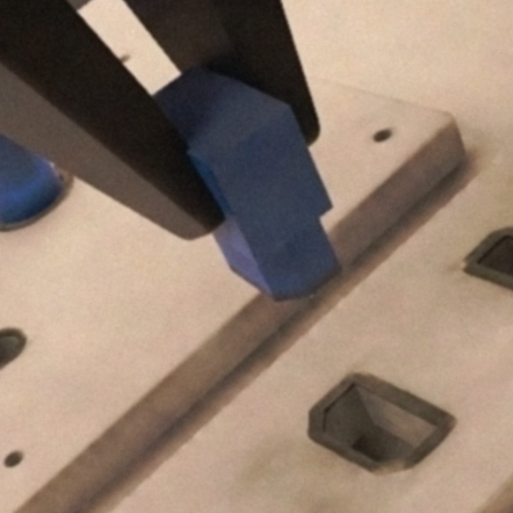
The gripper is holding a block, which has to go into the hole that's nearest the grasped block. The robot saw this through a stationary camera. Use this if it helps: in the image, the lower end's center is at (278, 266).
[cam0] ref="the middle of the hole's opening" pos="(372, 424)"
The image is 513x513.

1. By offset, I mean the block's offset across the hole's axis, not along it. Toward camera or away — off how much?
2 mm away from the camera.
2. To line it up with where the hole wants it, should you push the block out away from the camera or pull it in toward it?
Pull in
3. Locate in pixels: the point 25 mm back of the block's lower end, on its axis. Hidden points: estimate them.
(206, 113)
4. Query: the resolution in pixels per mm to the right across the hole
6.9
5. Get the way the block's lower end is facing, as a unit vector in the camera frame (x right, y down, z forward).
[0.37, 0.67, 0.64]
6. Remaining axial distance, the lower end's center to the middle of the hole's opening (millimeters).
31 mm
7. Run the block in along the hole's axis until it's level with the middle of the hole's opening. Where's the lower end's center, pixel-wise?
(355, 424)
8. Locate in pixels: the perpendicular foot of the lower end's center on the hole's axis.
(297, 265)
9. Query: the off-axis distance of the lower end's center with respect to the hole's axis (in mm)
3 mm
